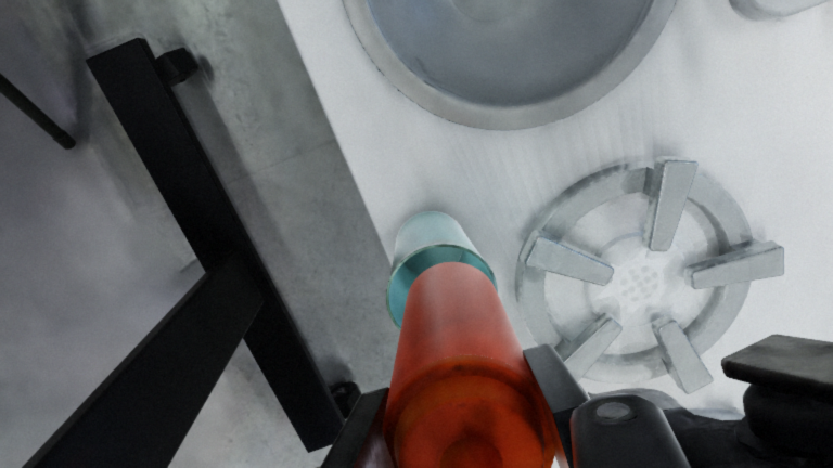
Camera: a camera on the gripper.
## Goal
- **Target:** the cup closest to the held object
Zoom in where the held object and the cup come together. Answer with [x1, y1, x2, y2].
[230, 38, 660, 468]
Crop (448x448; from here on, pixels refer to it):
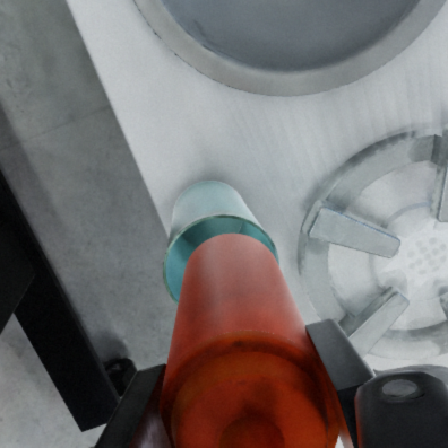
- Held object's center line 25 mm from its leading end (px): [235, 305]
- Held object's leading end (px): [231, 279]
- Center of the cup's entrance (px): [221, 270]
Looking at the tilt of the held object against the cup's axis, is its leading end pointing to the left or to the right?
Right
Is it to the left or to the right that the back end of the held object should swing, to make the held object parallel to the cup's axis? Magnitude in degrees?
3° right
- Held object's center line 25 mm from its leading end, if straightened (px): [241, 315]
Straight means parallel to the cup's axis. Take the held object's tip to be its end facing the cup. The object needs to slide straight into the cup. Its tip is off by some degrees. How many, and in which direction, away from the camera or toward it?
9 degrees, away from the camera.
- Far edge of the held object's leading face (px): [241, 323]
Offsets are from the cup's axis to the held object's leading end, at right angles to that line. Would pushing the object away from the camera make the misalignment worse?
No
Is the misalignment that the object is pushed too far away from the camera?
No
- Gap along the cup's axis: 23.9 mm
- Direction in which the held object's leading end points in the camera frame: [0.03, -0.18, 0.98]
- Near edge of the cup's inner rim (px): [209, 219]
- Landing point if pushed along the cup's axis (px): [225, 252]
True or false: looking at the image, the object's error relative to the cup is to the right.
True
